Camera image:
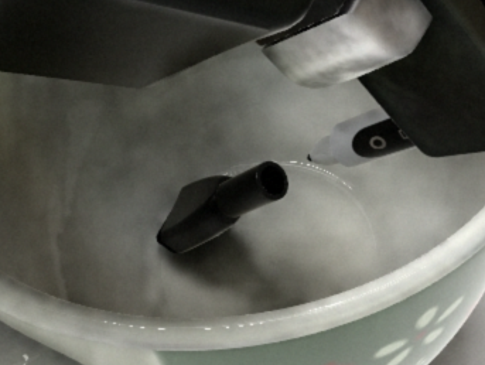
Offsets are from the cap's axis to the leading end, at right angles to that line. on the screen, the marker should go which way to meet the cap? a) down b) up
a
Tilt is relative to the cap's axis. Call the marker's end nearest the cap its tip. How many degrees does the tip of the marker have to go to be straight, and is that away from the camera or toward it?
10°, toward the camera
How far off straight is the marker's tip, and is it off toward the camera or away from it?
10°, away from the camera
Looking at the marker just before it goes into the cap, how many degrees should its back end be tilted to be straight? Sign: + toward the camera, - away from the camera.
-10°
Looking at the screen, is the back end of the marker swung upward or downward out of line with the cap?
downward
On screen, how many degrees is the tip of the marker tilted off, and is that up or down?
3°, up
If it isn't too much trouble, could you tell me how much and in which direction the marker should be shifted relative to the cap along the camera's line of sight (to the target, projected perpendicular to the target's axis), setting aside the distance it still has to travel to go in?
1.9 mm toward the camera
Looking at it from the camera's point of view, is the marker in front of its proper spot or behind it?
behind
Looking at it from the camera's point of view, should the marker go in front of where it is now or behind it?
front
